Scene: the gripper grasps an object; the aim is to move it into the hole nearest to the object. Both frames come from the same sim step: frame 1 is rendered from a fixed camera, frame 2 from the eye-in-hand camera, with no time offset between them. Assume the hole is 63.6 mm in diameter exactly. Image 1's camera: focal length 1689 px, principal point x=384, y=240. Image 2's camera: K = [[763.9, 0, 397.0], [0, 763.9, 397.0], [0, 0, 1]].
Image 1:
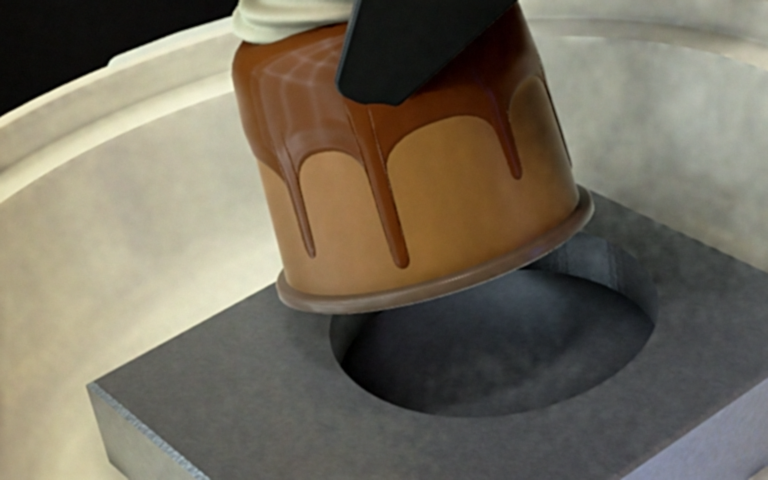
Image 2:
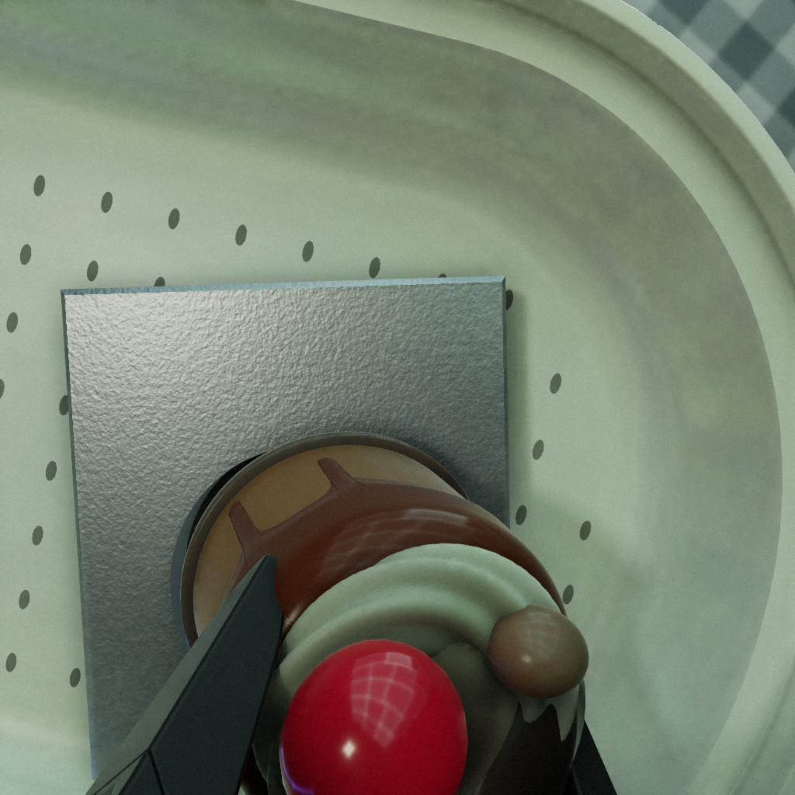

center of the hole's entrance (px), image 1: x=492, y=312
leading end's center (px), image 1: x=435, y=252
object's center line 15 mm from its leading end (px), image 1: x=413, y=178
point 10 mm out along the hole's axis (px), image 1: x=486, y=269
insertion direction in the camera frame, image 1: [0.15, 0.83, 0.53]
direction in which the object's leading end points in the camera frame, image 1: [0.29, 0.92, 0.25]
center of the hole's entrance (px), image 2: x=313, y=587
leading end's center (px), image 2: x=339, y=580
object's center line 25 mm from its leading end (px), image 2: x=373, y=631
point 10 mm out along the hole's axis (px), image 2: x=308, y=602
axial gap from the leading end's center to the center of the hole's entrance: 14.1 mm
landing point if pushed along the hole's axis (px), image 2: x=344, y=560
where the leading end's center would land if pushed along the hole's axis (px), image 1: x=445, y=312

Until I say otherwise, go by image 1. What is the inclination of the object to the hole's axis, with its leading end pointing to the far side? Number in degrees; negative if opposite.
-17

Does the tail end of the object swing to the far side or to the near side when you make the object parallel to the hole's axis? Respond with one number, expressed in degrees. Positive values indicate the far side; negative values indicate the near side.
-17

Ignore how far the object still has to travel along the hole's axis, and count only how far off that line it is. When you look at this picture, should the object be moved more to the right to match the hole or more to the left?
right

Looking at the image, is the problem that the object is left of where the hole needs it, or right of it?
It's left of it.

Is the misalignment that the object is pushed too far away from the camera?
Yes
